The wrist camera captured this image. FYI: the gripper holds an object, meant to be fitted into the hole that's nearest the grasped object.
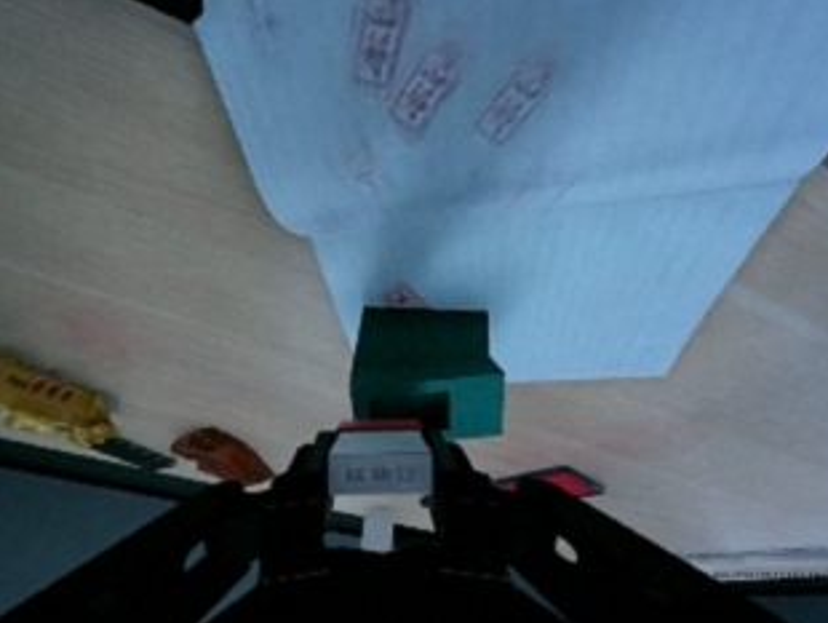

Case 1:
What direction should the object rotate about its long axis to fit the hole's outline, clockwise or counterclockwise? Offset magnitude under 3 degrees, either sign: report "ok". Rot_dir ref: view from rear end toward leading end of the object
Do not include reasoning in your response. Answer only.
Counterclockwise

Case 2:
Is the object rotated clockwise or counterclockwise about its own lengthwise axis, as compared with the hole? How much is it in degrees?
Clockwise, 5 degrees

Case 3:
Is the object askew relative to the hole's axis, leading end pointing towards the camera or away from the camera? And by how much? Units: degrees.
Away, 21 degrees

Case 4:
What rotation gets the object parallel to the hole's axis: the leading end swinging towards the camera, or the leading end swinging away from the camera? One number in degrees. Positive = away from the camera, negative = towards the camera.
-21

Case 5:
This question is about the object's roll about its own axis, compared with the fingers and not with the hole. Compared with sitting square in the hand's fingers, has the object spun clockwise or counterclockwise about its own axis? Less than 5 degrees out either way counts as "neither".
neither

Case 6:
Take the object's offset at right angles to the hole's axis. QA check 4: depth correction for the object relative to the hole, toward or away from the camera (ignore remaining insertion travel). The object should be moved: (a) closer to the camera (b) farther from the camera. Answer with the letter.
a

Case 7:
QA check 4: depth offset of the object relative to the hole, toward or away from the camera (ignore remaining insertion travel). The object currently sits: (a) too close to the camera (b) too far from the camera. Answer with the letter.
b

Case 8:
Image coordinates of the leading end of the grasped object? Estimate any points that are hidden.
(379, 439)

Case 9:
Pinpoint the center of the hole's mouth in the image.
(409, 414)

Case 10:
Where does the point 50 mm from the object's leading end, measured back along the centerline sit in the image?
(380, 463)

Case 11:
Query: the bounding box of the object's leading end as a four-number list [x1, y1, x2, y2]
[340, 419, 418, 458]

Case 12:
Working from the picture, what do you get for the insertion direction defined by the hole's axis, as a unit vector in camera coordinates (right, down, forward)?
[-0.03, -0.38, 0.92]

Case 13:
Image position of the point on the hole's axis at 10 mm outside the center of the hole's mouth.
(411, 423)

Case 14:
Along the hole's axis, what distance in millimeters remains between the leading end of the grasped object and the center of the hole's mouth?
Hard to tell at this size: probably 0 to 22 mm. A closer look would settle it.

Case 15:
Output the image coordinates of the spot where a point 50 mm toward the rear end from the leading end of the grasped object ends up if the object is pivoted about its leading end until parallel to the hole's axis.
(382, 508)

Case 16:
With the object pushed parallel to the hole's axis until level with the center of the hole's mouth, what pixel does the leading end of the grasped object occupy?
(379, 424)
